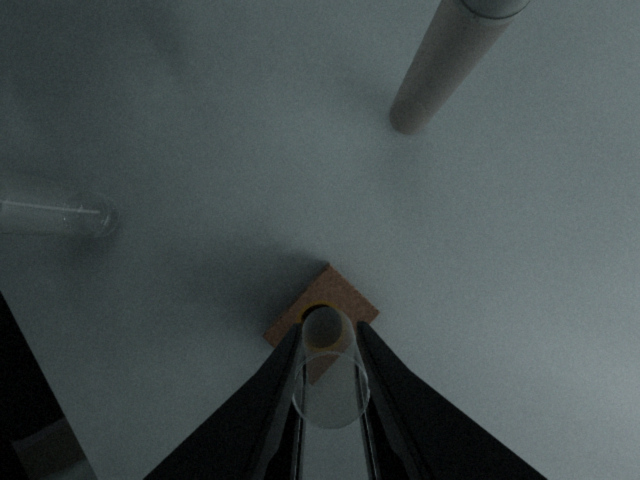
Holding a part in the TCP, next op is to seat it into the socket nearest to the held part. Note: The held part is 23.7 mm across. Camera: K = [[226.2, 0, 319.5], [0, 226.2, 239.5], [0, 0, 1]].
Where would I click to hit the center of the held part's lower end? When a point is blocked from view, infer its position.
(327, 331)
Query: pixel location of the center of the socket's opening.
(320, 326)
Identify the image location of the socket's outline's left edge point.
(299, 326)
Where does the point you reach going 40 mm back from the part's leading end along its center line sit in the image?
(330, 390)
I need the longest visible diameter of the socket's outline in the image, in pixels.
44 px
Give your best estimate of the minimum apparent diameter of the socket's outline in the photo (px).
43 px
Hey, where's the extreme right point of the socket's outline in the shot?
(342, 325)
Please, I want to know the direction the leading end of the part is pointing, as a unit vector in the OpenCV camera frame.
[0.02, -0.02, 1.00]
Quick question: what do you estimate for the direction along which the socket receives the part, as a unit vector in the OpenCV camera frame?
[0.01, 0.04, 1.00]
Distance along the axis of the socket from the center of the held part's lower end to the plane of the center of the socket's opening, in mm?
22.9 mm
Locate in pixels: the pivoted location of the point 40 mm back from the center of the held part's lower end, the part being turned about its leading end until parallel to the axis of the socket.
(330, 381)
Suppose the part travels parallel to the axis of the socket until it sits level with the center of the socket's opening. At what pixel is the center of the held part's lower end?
(326, 317)
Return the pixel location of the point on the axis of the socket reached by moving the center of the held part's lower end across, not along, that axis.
(320, 342)
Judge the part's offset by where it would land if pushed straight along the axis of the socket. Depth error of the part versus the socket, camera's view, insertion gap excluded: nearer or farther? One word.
nearer
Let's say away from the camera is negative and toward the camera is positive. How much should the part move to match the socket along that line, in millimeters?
-4.8 mm
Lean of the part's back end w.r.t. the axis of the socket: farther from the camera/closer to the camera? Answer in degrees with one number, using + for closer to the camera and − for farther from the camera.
-4
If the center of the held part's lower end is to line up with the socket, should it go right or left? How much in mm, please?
Left, 3.4 mm
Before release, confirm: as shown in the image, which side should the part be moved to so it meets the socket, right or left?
Left
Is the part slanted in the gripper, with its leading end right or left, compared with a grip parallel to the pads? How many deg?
0°
